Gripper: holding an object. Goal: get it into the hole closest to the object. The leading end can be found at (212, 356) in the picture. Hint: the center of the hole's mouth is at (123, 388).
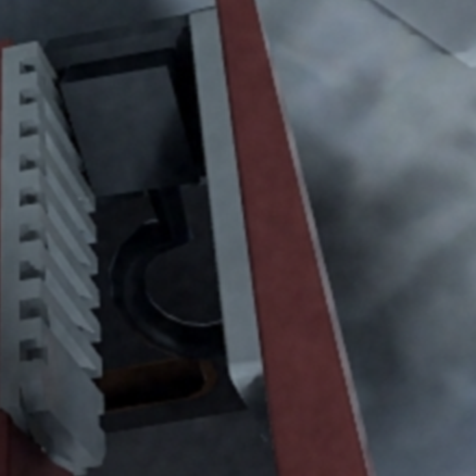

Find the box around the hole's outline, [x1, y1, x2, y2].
[44, 356, 206, 417]

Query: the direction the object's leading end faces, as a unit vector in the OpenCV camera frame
[0.27, 0.89, 0.36]

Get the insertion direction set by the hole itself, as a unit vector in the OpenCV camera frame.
[0.29, 0.84, 0.46]

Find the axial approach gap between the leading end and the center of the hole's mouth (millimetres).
6.8 mm

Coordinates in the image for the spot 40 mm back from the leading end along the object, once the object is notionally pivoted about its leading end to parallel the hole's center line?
(121, 81)

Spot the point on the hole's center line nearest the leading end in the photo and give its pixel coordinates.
(108, 349)

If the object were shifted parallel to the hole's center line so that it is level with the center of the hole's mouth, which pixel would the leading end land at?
(226, 397)

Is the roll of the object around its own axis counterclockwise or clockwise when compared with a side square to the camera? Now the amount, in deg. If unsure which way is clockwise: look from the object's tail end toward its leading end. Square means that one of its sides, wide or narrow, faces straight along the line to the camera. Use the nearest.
clockwise, 18°

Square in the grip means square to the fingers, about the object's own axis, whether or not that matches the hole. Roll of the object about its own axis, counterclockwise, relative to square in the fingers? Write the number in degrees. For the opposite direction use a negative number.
-6

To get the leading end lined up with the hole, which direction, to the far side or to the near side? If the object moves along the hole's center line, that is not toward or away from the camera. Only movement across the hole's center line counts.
far side

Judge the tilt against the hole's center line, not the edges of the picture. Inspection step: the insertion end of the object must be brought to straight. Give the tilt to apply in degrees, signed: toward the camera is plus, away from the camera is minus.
-6°

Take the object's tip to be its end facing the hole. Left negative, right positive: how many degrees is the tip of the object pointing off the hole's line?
-2°

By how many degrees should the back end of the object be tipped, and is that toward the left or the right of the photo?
2°, toward the left.

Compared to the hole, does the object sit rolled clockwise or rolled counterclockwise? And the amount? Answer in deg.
clockwise, 8°

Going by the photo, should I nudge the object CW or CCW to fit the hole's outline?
Nudge it 8° CCW.
